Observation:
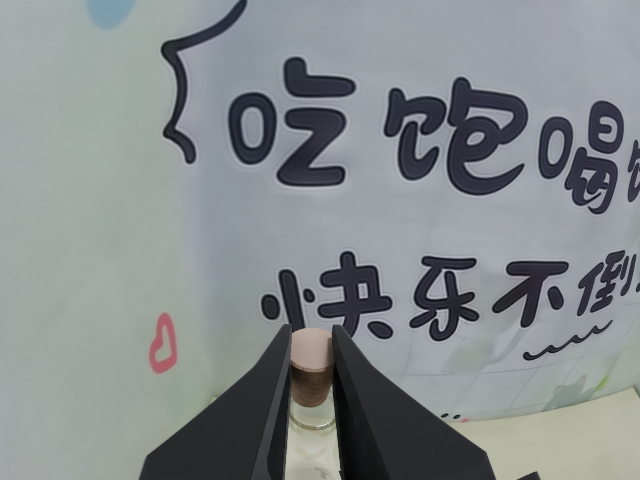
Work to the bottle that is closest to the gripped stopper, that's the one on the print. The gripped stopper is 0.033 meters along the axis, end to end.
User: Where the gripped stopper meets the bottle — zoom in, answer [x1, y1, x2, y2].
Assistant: [250, 340, 380, 470]
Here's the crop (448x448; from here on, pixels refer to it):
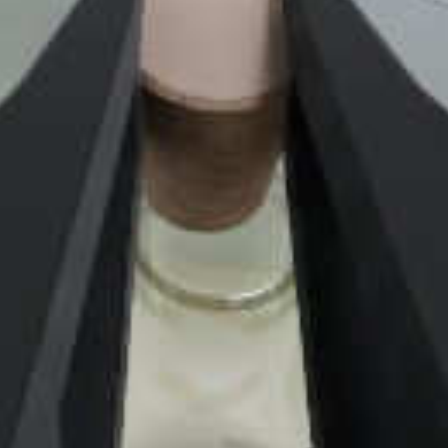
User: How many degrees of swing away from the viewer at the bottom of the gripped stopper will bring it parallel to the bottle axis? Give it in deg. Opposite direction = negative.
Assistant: -1
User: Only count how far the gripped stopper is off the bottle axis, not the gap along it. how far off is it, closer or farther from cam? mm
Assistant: closer, 1.5 mm
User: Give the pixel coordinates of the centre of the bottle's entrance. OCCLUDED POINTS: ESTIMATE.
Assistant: x=221, y=226
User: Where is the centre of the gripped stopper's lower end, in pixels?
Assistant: x=204, y=183
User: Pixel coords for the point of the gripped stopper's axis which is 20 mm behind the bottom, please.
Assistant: x=212, y=96
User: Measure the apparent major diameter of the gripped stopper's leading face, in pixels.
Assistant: 127
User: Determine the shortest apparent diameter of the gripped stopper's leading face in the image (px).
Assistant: 102
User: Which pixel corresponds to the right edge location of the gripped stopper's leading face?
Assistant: x=267, y=187
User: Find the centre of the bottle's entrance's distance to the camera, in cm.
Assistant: 15.0 cm
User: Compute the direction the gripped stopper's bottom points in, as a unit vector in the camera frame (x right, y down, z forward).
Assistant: [-0.07, 0.89, 0.45]
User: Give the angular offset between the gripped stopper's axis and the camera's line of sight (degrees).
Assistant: 32
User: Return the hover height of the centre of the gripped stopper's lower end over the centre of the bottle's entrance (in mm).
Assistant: 13.6
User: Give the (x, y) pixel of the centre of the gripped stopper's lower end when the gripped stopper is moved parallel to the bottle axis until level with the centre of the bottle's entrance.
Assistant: x=201, y=233
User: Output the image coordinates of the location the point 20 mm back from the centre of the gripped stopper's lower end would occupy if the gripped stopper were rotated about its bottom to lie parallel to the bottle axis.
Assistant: x=208, y=93
